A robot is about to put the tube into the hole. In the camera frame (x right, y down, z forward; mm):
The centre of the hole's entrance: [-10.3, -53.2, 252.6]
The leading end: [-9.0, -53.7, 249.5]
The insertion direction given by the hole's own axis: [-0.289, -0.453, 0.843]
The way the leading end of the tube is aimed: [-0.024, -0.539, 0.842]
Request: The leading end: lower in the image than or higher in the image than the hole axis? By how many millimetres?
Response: higher, 2.0 mm
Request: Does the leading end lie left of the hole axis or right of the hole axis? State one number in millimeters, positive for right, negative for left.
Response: +0.6
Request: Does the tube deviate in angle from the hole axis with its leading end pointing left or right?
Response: right
